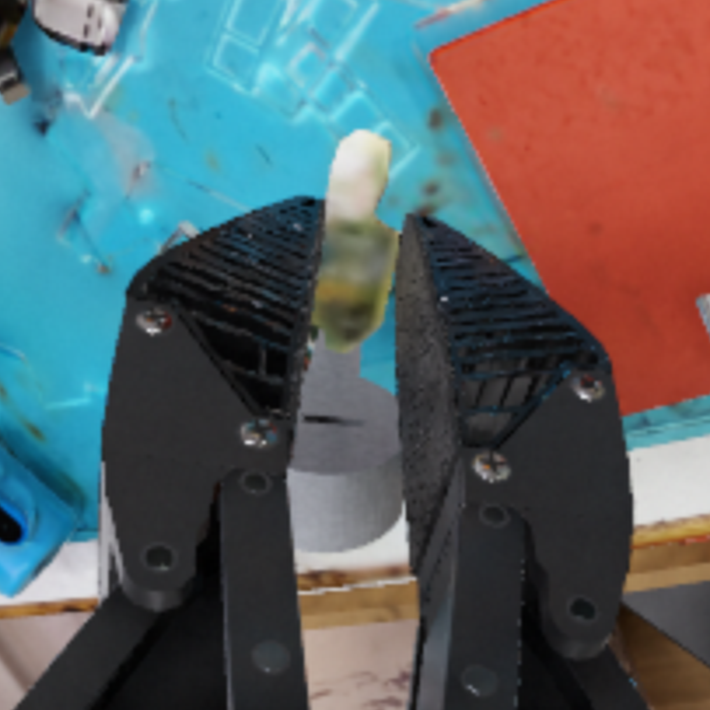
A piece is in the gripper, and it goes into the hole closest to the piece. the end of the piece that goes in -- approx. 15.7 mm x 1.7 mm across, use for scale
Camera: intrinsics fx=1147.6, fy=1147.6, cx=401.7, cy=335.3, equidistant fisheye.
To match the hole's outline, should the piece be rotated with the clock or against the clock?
with
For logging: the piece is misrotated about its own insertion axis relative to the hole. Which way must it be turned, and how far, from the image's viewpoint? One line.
clockwise 7 degrees
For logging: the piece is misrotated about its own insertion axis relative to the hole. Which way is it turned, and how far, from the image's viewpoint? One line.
counterclockwise 7 degrees
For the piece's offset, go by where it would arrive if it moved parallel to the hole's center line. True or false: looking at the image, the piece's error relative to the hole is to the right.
True
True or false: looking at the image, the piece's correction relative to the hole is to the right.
False
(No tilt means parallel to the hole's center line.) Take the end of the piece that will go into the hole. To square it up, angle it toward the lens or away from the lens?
Away from the lens
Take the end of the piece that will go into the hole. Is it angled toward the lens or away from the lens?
Toward the lens
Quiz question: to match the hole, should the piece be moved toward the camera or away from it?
Away from it
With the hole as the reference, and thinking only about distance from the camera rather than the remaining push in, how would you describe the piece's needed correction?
Further from the camera
